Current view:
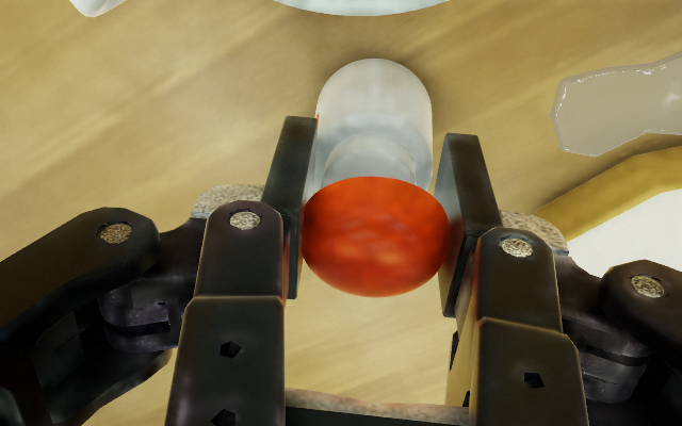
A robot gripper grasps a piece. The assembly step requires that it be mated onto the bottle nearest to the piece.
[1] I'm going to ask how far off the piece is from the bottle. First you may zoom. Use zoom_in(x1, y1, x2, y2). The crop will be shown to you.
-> zoom_in(250, 70, 520, 340)
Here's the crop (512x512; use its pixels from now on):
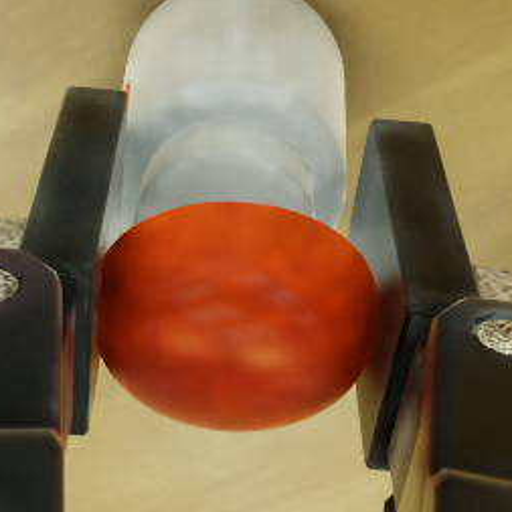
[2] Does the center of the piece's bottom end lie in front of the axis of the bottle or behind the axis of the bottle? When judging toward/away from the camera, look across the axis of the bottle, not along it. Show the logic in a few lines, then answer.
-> Leading end at [234, 294], bottle at [223, 234]
Gap along the axis ≈ 17.2 mm
Pushed straight on, it lands at [238, 218]
Its miss has a component of 16.9 px toward the viewer
Scale that way ≈ 7.36 px/mm
Offset = 16.9 / 7.36 = 2.3 mm
=> In front
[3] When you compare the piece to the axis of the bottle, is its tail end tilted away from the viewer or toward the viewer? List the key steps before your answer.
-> If it were straight, the piece would be seen about 32° from end-on
It's seen about 52° from end-on
Its tail end leans 52 - 32 = 20° away from the viewer, so its leading end points toward the viewer
=> Away
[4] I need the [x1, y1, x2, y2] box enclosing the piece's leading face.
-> [95, 197, 377, 374]
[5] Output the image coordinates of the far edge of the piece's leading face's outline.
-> [230, 373]
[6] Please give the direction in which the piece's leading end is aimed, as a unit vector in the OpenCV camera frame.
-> [0.08, -0.77, 0.63]
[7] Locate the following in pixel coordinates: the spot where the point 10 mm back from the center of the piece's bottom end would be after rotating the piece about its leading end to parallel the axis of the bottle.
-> [232, 347]
